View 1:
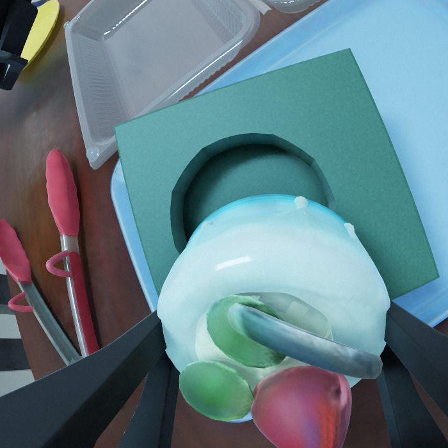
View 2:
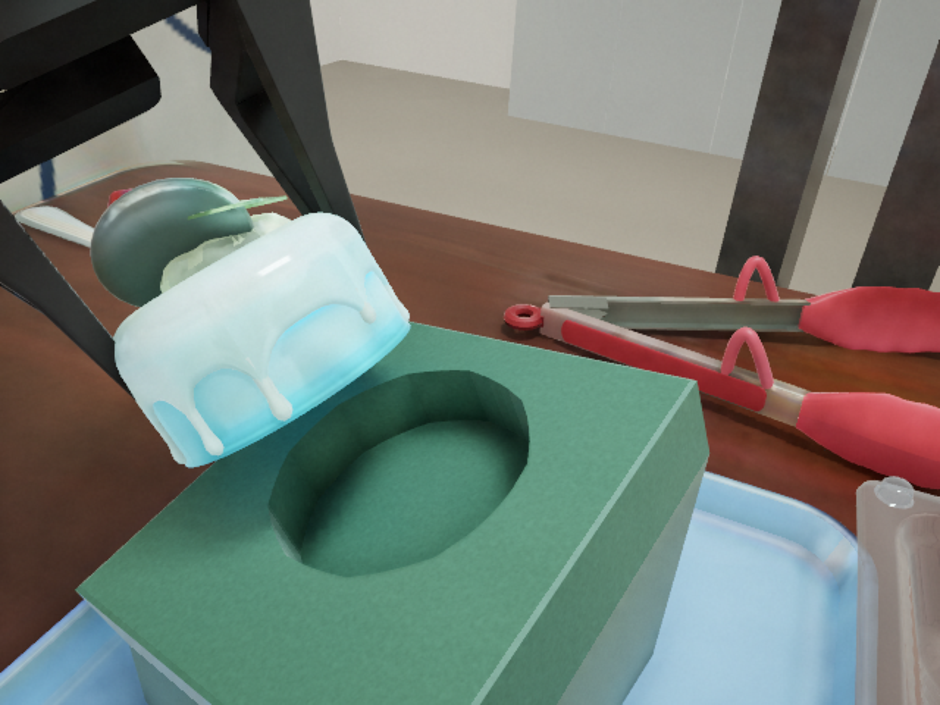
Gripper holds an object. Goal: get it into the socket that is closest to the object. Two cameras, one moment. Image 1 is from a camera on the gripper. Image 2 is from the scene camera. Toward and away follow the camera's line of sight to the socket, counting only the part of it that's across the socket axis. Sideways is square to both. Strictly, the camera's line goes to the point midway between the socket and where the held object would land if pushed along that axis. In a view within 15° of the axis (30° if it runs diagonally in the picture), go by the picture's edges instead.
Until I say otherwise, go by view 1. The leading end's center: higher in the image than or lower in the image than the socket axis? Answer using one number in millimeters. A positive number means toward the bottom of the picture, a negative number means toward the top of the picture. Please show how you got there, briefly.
Leading end at (274, 281), socket at (251, 214)
Gap along the axis ≈ 17.2 mm
Pushed straight in, it lands at (274, 274)
Its miss has a component of 59.5 px toward the bottom of the picture
Scale that way ≈ 2.44 px/mm
Offset = 59.5 / 2.44 = 24.4 mm
Answer: 24.4
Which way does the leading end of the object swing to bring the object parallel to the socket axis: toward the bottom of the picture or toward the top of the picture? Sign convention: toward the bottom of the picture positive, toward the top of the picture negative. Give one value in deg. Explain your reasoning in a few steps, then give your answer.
Leading end at (274, 281)
50 mm back along its center line: (274, 390)
If it were straight, that would be at (270, 319)
The difference has a component of 77.9 px toward the bottom of the picture
At about 3.92 px/mm, that's 77.9 / 3.92 = 19.9 mm
Its rear end leans asin(19.9 / 50) = 23° that way, so its leading end points toward the top of the picture
Answer: 23
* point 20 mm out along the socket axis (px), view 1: (246, 213)
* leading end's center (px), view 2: (300, 390)
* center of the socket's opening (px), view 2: (397, 459)
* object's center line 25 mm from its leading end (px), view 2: (246, 308)
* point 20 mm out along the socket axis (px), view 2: (367, 401)
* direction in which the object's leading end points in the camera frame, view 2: [0.49, 0.84, 0.22]
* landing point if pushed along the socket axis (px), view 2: (327, 437)
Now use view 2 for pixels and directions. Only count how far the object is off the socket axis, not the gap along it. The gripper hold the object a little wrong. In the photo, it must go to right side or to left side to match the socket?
Right side
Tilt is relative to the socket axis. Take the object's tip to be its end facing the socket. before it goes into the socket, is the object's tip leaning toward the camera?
yes
